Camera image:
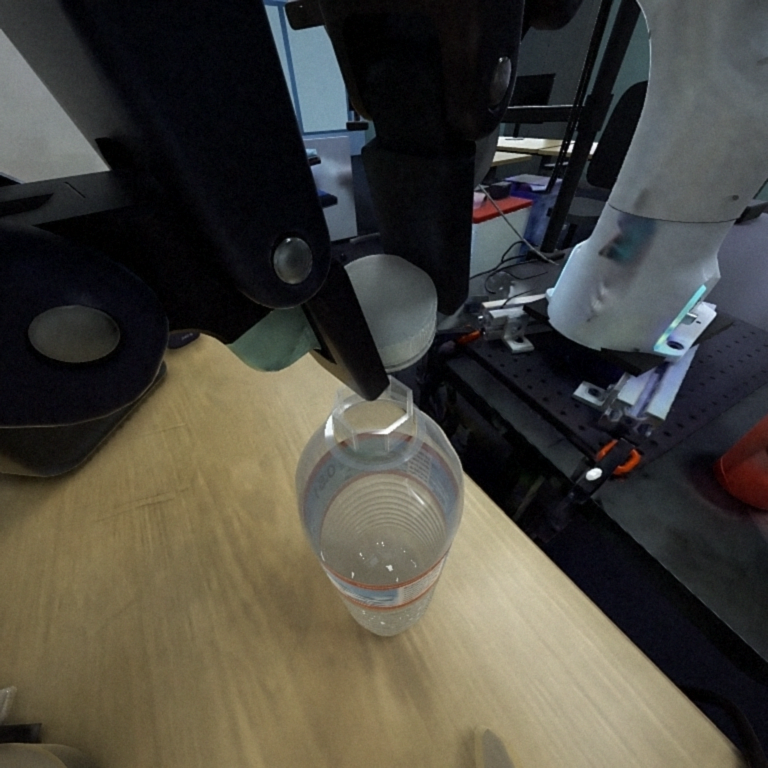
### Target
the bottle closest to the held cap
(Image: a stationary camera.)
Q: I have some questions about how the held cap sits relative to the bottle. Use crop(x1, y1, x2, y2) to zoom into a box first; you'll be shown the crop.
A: crop(240, 240, 520, 520)
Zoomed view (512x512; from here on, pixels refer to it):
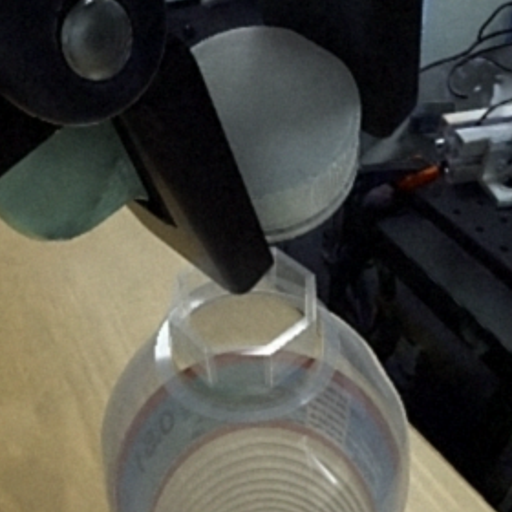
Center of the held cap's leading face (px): (260, 156)
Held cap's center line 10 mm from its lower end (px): (255, 114)
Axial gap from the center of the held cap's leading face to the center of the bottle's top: 15.6 mm
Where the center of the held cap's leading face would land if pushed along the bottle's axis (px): (264, 234)
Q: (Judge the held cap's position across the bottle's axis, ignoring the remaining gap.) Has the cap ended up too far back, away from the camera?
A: Yes
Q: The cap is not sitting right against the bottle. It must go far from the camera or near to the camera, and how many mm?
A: Near to the camera, by 13.8 mm.
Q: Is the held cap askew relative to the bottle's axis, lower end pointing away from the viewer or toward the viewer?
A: Away
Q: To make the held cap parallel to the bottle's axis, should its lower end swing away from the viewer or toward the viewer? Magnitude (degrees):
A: 24.4° toward
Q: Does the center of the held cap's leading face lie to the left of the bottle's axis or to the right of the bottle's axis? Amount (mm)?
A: 3.9 mm right
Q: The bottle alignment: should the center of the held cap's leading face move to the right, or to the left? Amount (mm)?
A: 3.9 mm left
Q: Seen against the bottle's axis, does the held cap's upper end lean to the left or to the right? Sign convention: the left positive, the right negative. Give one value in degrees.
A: 3.5
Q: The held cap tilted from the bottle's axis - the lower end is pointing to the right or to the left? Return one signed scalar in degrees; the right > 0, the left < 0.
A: 3.5
